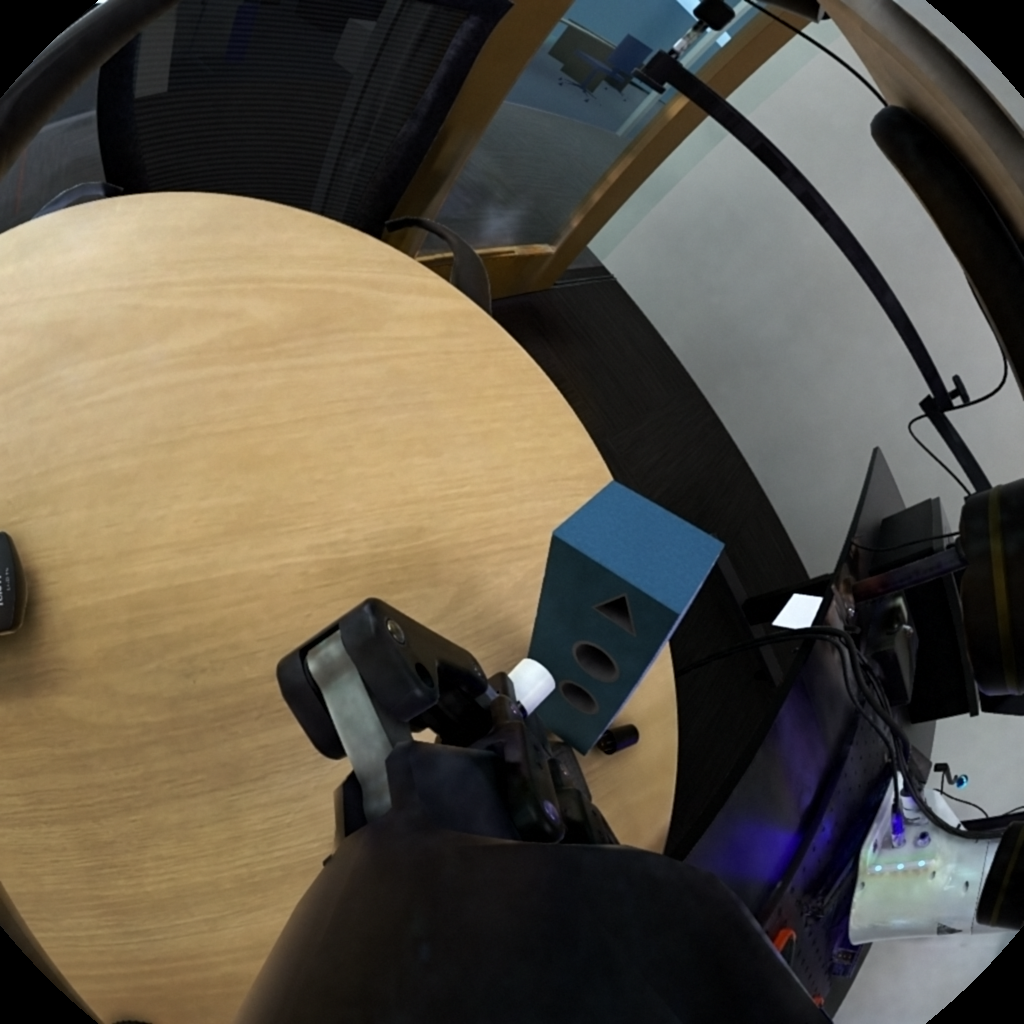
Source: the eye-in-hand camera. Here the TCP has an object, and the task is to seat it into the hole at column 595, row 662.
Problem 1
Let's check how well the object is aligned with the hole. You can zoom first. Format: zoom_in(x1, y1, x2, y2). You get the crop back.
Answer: zoom_in(460, 580, 650, 770)
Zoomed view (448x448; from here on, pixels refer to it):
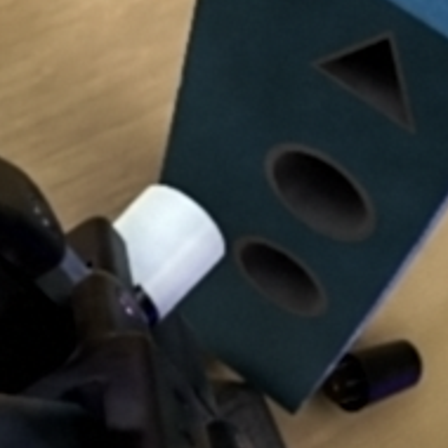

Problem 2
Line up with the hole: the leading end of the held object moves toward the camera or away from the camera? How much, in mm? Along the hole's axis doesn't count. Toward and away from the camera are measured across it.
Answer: 17.1 mm toward

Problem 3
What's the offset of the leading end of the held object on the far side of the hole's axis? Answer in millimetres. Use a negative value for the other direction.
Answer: 17.1
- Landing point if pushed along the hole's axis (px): [228, 176]
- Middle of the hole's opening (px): [319, 193]
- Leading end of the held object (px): [185, 221]
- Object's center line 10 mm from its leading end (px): [150, 258]

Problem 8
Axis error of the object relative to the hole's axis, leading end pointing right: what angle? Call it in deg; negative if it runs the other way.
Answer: 0
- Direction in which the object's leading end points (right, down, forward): [0.66, -0.49, 0.58]

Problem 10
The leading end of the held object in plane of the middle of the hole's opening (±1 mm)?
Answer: No
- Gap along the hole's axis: 12.6 mm
